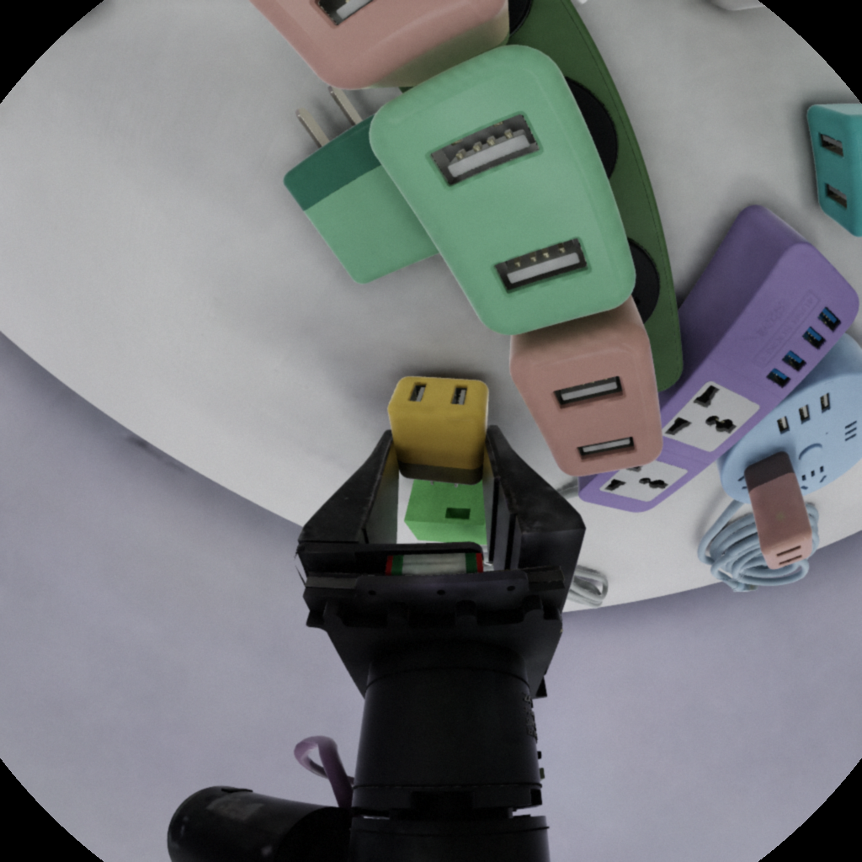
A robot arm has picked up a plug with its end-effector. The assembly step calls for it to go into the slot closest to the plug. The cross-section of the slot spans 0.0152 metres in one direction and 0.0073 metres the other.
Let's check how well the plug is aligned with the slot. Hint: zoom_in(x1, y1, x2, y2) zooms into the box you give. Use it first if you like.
zoom_in(390, 400, 530, 540)
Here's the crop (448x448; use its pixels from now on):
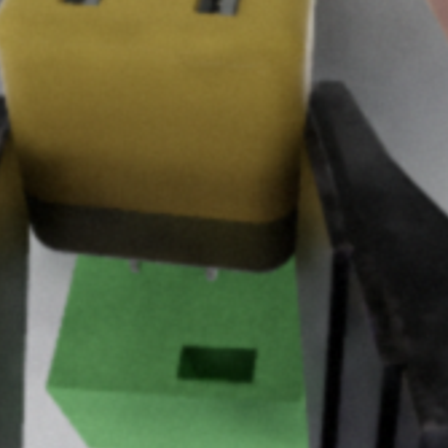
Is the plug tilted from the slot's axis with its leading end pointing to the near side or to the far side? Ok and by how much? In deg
near side, 3°
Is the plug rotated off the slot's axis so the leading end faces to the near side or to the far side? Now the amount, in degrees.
near side, 3°
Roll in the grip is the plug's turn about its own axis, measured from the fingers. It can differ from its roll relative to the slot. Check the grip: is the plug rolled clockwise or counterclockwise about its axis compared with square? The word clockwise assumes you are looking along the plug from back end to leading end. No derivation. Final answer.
clockwise
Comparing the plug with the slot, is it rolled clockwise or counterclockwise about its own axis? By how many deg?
counterclockwise, 1°
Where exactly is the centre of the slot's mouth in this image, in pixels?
(216, 364)
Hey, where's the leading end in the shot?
(175, 268)
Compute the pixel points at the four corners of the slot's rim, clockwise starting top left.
(182, 345), (257, 348), (252, 383), (175, 379)
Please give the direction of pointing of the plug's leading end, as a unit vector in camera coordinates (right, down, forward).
[0.07, 0.72, 0.69]
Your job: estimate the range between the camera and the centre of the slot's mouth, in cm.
23.2 cm
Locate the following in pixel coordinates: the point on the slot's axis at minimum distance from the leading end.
(175, 269)
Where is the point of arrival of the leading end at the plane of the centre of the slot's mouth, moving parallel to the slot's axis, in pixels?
(216, 363)
